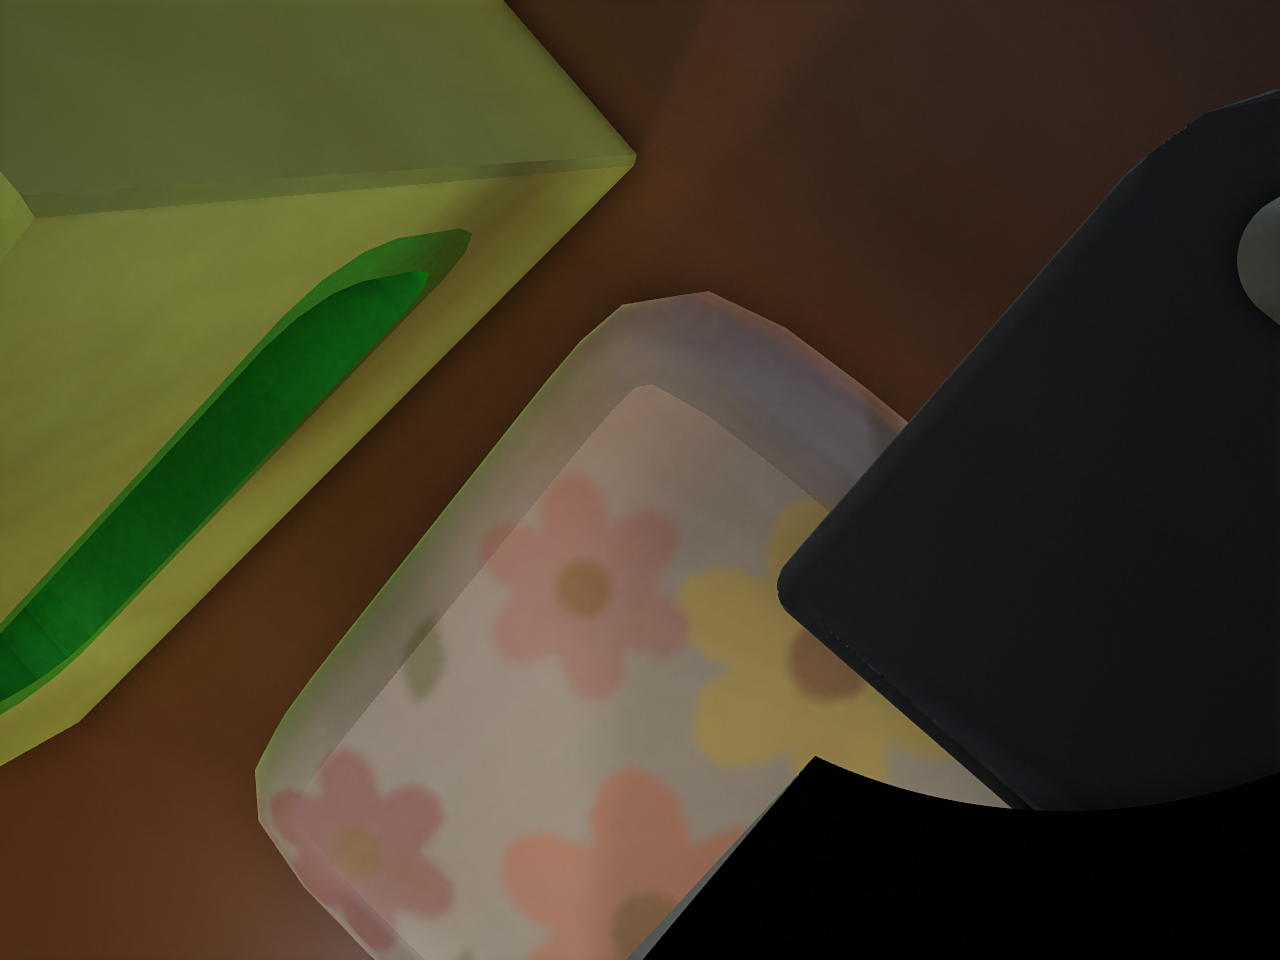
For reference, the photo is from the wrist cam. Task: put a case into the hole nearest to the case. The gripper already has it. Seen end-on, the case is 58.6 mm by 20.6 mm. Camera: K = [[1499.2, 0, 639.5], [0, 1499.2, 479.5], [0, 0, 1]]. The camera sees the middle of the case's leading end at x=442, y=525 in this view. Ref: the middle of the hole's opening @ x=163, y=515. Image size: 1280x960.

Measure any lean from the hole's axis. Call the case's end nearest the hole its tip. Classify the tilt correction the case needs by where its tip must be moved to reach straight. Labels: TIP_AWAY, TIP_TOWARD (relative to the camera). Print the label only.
TIP_TOWARD

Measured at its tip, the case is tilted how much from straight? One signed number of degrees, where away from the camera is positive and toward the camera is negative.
+6°

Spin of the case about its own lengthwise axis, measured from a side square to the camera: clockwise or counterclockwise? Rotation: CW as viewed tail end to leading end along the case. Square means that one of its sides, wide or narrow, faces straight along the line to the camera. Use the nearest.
Counterclockwise

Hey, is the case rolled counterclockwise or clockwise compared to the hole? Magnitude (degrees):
Clockwise, 6°

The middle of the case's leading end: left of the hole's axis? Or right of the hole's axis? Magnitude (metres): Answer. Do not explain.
Right, 0.0165 m

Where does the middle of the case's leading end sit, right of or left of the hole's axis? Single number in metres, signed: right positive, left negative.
0.0165

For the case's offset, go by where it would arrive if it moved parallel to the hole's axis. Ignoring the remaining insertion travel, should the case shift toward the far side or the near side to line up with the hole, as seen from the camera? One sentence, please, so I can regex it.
It should shift toward the far side.

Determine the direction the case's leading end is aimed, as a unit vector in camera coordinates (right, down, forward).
[-0.75, -0.65, 0.11]

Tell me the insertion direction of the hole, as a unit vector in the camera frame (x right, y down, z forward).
[-0.65, -0.76, 0.04]

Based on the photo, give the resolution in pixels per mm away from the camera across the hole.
2.8

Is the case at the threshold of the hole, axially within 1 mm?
No

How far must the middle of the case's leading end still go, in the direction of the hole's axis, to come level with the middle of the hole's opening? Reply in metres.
0.0159 m

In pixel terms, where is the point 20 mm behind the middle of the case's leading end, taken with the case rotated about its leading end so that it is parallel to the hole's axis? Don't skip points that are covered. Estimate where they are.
x=605, y=718

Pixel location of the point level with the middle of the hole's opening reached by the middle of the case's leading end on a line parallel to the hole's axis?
x=314, y=374

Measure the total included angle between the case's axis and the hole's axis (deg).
9°

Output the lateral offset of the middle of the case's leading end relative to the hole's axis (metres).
0.0176 m
